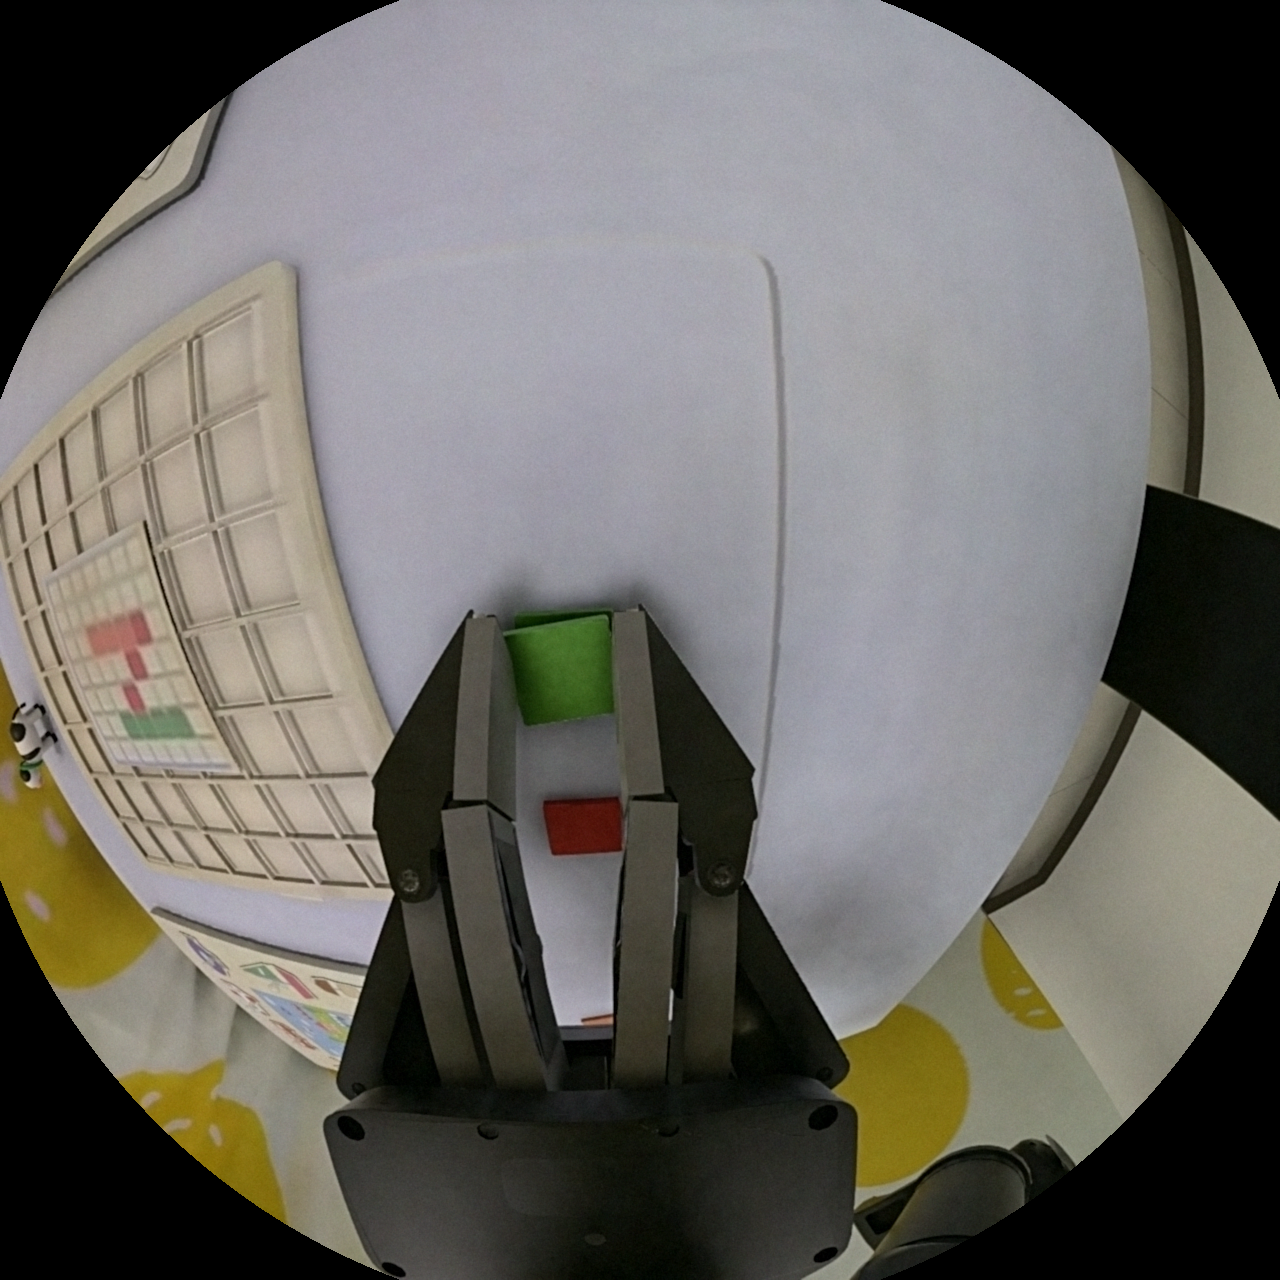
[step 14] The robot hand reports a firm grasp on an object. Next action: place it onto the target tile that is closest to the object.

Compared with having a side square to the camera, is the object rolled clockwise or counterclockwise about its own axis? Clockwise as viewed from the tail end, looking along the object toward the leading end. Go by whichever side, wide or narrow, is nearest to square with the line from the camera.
counterclockwise

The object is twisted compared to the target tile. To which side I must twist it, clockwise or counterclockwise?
Clockwise

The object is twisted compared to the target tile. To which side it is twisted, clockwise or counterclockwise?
Counterclockwise

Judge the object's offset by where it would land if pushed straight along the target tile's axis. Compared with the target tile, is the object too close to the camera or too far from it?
Too close

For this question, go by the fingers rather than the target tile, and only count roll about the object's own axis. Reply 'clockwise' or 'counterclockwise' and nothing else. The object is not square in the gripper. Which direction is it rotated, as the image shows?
counterclockwise

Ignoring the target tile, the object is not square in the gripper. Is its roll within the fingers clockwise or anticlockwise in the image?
Anticlockwise

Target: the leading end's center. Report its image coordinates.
x=563, y=670

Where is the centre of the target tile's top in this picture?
x=566, y=658

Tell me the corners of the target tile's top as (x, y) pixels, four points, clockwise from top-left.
x=513, y=615, x=613, y=610, x=616, y=697, x=523, y=702

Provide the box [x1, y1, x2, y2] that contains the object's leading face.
[499, 613, 623, 720]

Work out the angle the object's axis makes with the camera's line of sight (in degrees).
29.0°

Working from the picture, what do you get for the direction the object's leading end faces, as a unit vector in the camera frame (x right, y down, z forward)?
[-0.11, -0.43, 0.90]

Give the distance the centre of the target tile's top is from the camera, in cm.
12.6 cm

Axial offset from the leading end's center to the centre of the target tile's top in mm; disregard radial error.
11.0 mm

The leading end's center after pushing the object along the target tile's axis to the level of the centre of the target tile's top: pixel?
x=564, y=651
